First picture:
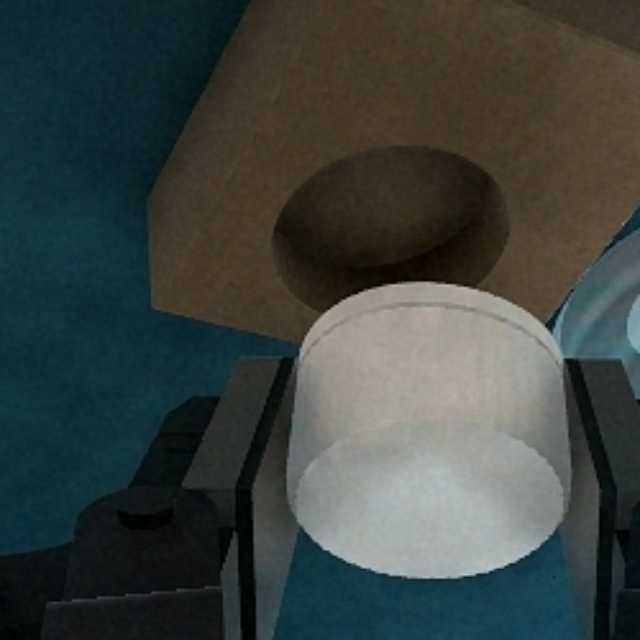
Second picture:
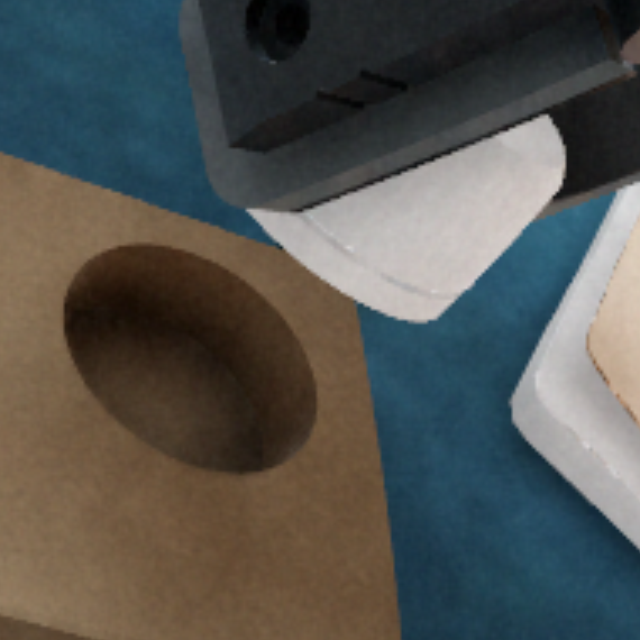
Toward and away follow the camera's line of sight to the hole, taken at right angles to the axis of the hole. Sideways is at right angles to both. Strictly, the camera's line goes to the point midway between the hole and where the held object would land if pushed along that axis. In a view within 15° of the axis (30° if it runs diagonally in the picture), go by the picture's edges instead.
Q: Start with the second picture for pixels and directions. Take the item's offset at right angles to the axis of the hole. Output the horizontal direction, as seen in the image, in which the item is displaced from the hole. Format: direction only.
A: right
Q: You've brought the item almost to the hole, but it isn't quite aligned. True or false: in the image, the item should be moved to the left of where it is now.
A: True
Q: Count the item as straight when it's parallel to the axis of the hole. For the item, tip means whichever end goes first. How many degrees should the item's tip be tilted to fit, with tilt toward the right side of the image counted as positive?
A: 6°
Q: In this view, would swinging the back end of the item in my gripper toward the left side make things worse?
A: No
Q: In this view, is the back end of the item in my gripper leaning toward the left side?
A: No
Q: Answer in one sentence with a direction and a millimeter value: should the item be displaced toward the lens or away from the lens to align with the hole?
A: It should be displaced 1.4 mm away from the lens.
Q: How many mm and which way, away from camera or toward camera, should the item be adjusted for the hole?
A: 1.4 mm away from the camera.
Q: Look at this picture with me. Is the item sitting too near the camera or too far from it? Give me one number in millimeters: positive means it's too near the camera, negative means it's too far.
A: +1.4 mm
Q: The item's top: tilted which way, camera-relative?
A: Away from the camera.
